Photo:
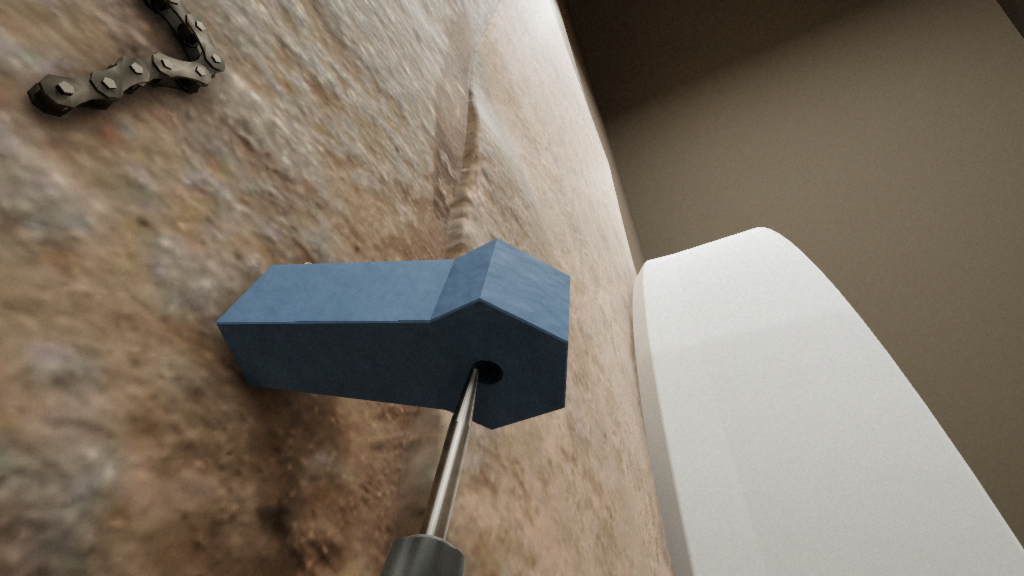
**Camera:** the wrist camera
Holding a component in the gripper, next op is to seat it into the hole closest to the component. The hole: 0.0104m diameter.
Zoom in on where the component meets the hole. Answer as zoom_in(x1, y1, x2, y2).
zoom_in(400, 340, 530, 470)
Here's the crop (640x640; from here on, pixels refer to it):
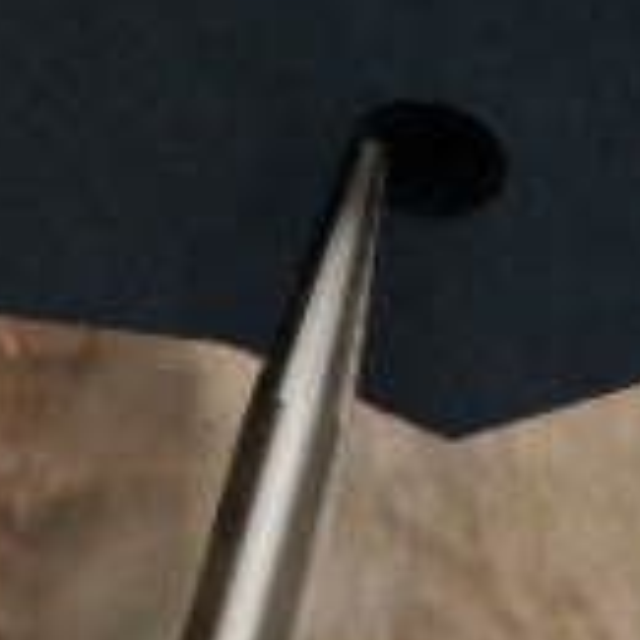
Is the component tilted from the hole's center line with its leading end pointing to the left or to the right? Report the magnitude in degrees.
0 degrees
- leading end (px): (366, 150)
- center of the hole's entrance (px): (425, 160)
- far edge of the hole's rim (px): (411, 216)
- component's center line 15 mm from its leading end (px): (317, 347)
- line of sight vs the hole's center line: 47 degrees
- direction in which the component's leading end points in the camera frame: [0.12, -0.60, 0.79]
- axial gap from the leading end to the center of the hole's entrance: 1 mm
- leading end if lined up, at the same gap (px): (423, 167)
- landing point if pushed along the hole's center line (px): (368, 143)
